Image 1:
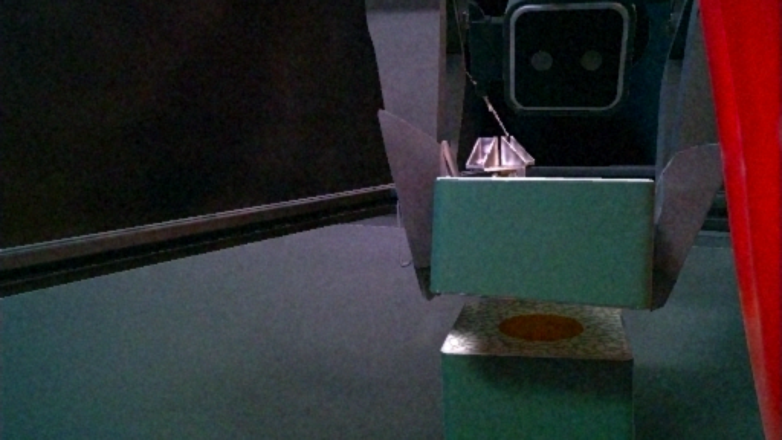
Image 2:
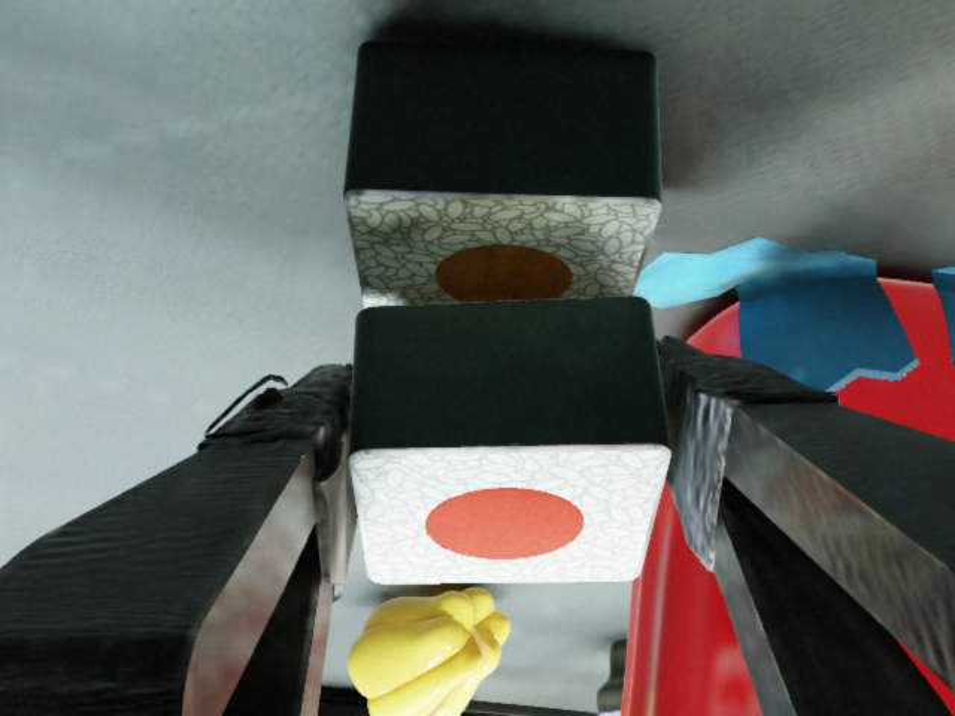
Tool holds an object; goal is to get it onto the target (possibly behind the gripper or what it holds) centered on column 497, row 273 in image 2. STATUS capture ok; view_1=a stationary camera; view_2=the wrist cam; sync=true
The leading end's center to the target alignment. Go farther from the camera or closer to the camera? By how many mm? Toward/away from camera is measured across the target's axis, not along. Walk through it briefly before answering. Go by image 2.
Image 2: leading end at (499, 382), target at (497, 273)
Image 1: leading end at (537, 294), target at (537, 323)
Let g be the gap along the axis, d the offset away from image 2's camera, and s the offset to the right in image 2
s ≈ 0.6 mm
In image 2 it looks 14.6 mm out along the axis: 0.88 g + 0.48 d = 14.6
In image 1 it looks 5.7 mm out along the axis: 0.95 g - 0.3 d - 0.01 s = 5.7
Solving: g = 9.9 mm, d = 12.3 mm
Final answer: closer, 12.3 mm
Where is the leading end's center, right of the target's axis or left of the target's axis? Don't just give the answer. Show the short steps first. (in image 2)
Leading end at (499, 382), target at (497, 273)
Gap along the axis ≈ 9.9 mm
Pushed straight on, it lands at (501, 316)
Its miss has a component of 4.5 px right
Scale that way ≈ 7.48 px/mm
Offset = 4.5 / 7.48 = 0.6 mm
Final answer: right
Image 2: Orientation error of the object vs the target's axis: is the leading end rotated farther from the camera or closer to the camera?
farther
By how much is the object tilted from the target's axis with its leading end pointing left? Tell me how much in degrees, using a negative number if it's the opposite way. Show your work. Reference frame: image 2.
Leading end at (499, 382)
20 mm back along its center line: (507, 515)
If it were straight, that would be at (494, 526)
The difference has a component of 11.8 px right
At about 7.91 px/mm, that's 11.8 / 7.91 = 1.5 mm
Its tail end leans asin(1.5 / 20) = 4° that way, so its leading end points left
Final answer: 4
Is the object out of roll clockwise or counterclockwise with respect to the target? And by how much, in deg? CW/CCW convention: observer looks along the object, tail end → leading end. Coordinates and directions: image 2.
counterclockwise, 1 deg
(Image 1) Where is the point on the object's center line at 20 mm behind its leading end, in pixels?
(542, 193)
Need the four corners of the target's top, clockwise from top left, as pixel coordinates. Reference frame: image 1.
(465, 299), (620, 301), (636, 356), (437, 350)
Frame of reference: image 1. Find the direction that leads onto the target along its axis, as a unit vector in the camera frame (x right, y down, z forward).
[0.06, 0.99, 0.14]
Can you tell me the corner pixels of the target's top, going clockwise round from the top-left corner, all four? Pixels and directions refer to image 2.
(339, 189), (666, 201), (622, 340), (365, 330)
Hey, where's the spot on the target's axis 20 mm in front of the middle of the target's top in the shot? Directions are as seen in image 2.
(493, 419)
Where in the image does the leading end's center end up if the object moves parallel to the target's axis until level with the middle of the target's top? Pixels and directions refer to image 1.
(538, 342)
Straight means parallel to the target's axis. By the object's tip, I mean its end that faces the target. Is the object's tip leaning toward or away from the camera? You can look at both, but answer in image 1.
It's leaning toward the camera.
